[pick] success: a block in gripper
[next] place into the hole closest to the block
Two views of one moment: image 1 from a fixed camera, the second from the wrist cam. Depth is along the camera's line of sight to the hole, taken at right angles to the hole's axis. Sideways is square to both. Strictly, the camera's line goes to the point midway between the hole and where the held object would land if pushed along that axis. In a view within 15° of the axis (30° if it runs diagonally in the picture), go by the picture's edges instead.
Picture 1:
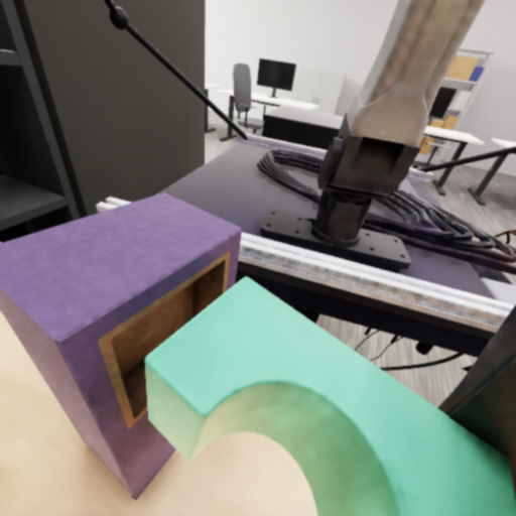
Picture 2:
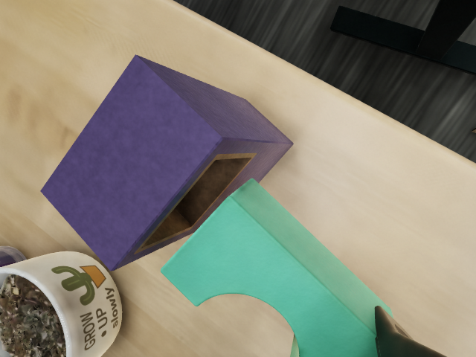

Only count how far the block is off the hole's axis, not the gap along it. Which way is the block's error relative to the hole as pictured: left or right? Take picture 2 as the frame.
Left
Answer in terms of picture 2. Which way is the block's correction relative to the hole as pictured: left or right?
Right
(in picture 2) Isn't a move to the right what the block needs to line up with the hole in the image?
Yes
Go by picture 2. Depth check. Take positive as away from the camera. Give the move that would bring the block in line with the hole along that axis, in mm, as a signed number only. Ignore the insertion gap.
+4
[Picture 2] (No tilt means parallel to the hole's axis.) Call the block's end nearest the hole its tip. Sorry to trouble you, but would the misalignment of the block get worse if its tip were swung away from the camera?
No
